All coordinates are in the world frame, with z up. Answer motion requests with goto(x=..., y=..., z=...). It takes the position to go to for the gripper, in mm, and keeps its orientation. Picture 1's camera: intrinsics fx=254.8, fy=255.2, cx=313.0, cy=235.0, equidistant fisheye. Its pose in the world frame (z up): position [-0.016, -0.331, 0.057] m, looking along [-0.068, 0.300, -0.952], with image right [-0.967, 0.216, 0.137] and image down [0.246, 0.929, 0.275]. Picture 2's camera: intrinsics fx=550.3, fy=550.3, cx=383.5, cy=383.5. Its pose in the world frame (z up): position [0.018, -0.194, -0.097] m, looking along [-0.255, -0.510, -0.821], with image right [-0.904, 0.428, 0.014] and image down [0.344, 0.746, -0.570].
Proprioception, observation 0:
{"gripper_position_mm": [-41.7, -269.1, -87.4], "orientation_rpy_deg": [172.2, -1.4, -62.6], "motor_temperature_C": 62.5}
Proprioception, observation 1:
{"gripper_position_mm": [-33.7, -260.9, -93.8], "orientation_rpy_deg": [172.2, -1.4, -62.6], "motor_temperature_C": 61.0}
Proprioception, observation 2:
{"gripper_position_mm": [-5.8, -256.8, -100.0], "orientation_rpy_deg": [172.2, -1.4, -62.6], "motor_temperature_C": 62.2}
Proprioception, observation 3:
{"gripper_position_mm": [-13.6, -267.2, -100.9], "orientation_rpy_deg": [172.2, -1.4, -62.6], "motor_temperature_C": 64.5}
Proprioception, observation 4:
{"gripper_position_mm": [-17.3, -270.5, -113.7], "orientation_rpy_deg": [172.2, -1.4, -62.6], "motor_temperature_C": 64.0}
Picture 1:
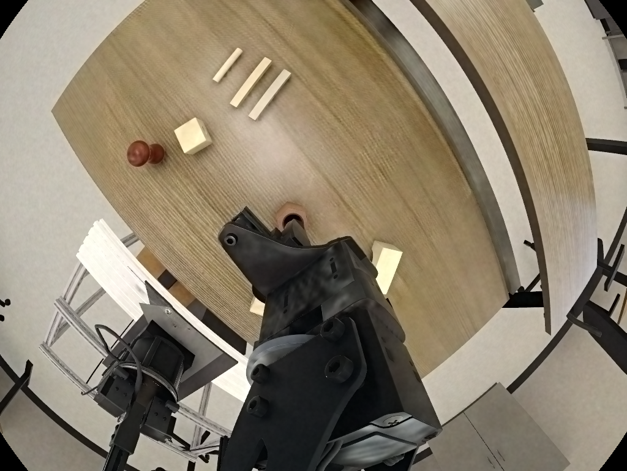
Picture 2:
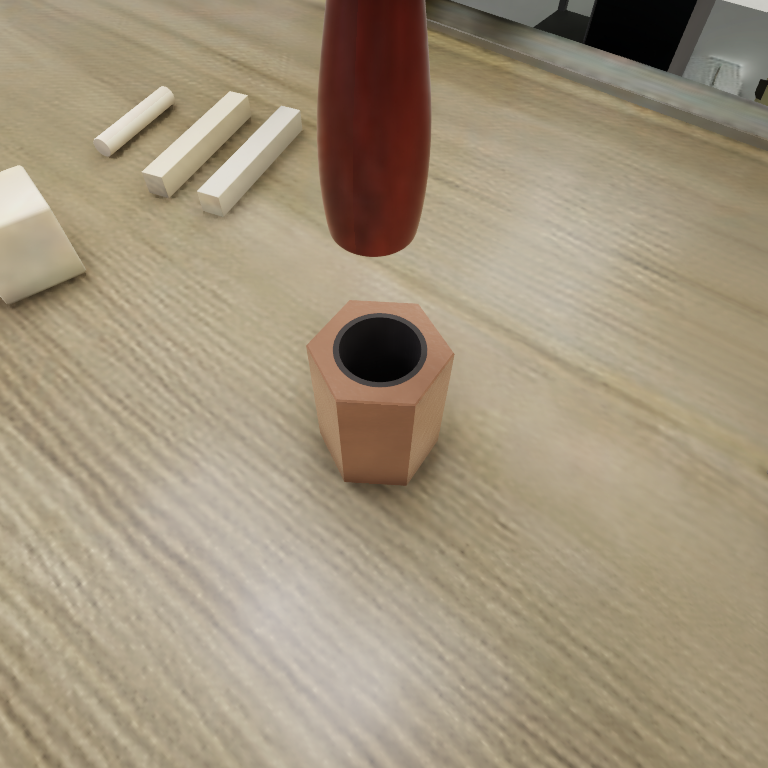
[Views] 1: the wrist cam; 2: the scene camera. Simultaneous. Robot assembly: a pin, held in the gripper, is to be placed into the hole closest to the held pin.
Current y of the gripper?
-270.5
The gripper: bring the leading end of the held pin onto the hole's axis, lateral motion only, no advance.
goto(x=-17.7, y=-267.4, z=-113.7)
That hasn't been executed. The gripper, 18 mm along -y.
goto(x=-17.3, y=-288.5, z=-113.7)
